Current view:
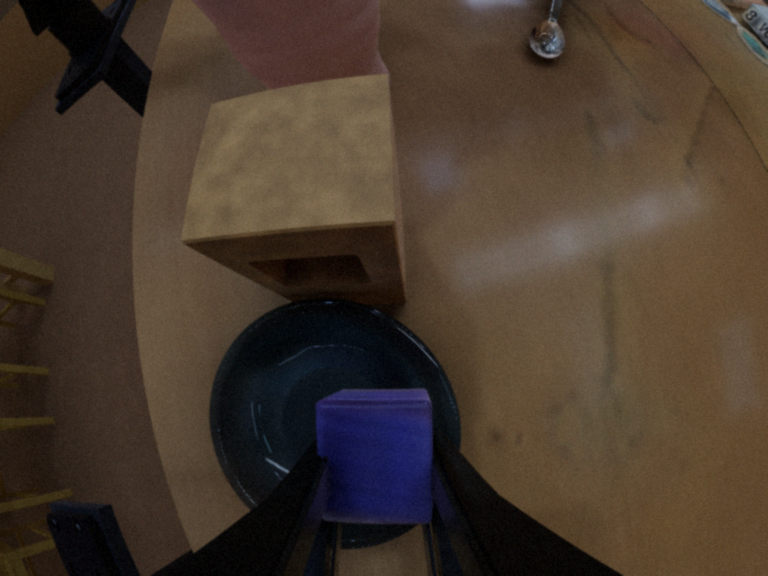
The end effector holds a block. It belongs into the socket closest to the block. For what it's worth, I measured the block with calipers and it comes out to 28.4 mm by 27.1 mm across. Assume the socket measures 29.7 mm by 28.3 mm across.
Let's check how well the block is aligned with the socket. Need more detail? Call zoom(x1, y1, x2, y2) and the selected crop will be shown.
zoom(190, 166, 600, 576)
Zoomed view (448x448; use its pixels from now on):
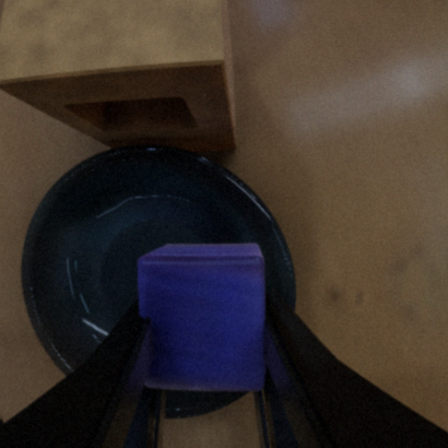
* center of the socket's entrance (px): (137, 117)
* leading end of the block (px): (205, 249)
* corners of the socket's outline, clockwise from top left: (60, 104), (182, 96), (199, 127), (105, 132)
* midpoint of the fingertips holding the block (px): (205, 312)
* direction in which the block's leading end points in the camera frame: [-0.02, -0.98, 0.19]
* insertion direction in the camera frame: [-0.03, -0.98, 0.21]
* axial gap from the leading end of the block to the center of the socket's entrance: 33.1 mm
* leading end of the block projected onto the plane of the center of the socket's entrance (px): (202, 116)
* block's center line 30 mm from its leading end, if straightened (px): (209, 363)
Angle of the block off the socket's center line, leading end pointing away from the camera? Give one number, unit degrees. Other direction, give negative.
-1
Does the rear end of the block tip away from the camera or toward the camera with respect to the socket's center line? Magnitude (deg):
away, 1°
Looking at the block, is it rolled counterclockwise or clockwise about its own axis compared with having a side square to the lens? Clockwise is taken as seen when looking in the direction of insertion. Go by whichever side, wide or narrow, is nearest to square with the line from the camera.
counterclockwise
